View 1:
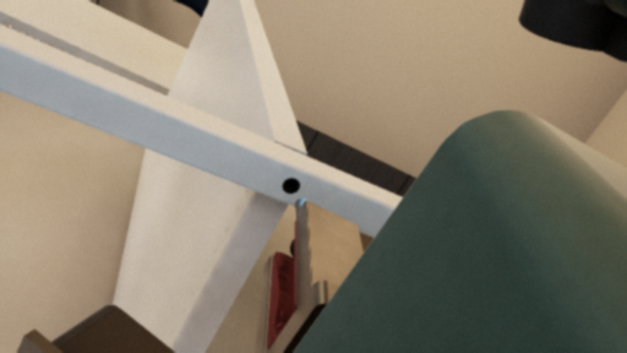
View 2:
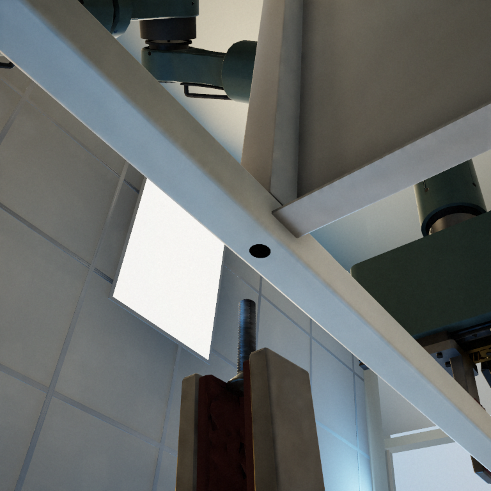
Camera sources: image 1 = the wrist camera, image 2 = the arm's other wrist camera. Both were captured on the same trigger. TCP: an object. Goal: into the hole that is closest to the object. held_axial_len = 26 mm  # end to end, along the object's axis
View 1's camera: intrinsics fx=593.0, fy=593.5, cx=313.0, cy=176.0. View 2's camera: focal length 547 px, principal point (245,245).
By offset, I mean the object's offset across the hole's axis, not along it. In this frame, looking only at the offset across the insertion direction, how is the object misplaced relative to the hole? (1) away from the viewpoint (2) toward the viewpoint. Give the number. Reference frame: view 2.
1
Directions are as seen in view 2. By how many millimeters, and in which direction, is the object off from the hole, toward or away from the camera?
2 mm away from the camera
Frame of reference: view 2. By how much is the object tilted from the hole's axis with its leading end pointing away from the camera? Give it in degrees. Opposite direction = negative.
-1
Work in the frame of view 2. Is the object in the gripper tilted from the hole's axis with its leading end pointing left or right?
Left
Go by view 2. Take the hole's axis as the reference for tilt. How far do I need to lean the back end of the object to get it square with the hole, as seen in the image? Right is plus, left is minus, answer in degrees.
-4°
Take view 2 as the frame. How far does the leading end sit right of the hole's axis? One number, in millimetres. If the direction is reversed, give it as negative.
-2
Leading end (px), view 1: (302,203)
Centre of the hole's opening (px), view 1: (291,185)
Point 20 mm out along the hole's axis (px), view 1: (298,214)
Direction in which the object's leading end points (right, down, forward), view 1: [-0.08, -0.48, 0.88]
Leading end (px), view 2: (247,302)
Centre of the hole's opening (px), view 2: (259,251)
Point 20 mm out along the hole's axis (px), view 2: (255,306)
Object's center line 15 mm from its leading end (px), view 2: (246,350)
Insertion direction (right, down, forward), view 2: [0.08, -0.75, 0.66]
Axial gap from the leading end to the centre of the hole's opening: 17 mm
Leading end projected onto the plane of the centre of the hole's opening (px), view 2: (251,254)
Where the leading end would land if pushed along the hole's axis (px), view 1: (295,178)
